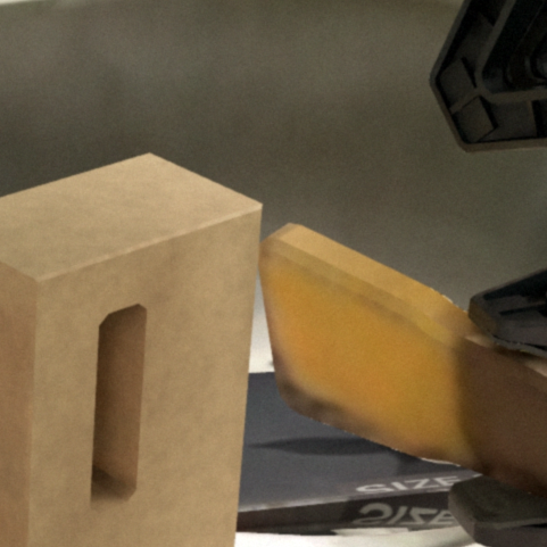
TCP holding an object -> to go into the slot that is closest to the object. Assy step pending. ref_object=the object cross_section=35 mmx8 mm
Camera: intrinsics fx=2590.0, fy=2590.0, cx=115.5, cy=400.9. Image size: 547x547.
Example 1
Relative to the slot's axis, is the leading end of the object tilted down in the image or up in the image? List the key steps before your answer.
Leading end at [277, 310]
50 mm back along its center line: [511, 412]
If it were straight, that would be at [510, 424]
The difference has a component of 10.5 px up in the image
At about 6.57 px/mm, that's 10.5 / 6.57 = 1.6 mm
Its back end leans asin(1.6 / 50) = 2° that way, so its leading end points down in the image
Answer: down
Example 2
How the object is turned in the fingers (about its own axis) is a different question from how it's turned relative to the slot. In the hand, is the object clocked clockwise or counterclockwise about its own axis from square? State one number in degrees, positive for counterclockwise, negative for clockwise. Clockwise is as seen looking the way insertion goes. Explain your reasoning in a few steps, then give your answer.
Across its leading end, its midline runs from [265, 232] to [288, 386]
Square in the fingers, that would run from [286, 222] to [267, 396]
So it's rolled about 18° counterclockwise
Answer: 18
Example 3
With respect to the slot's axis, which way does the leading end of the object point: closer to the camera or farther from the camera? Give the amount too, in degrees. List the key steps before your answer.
Leading end at [277, 310]
50 mm back along its center line: [511, 412]
If it were straight, that would be at [510, 424]
The difference has a component of 3.8 px closer to the camera
At about 3.53 px/mm, that's 3.8 / 3.53 = 1.1 mm
Its back end leans asin(1.1 / 50) = 1° that way, so its leading end points farther from the camera
Answer: farther, 1°
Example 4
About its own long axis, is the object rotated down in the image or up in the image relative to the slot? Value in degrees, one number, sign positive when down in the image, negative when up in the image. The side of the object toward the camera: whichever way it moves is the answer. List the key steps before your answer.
Across its leading end, its midline runs from [265, 232] to [288, 386]
Matched to the slot, that would run from [281, 224] to [272, 394]
So it's rolled about 14° down in the image
Answer: 14
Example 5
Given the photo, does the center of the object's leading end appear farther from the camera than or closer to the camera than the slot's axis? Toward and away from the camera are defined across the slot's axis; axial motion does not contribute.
farther
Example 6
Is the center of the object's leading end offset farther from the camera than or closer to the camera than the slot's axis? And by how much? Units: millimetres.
farther, 4.8 mm
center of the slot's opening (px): [118, 410]
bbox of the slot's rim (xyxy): [89, 300, 147, 517]
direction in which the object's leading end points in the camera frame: [-0.67, -0.33, 0.66]
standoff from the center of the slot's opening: 16.5 mm
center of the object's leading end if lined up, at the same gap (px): [185, 447]
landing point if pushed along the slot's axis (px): [207, 277]
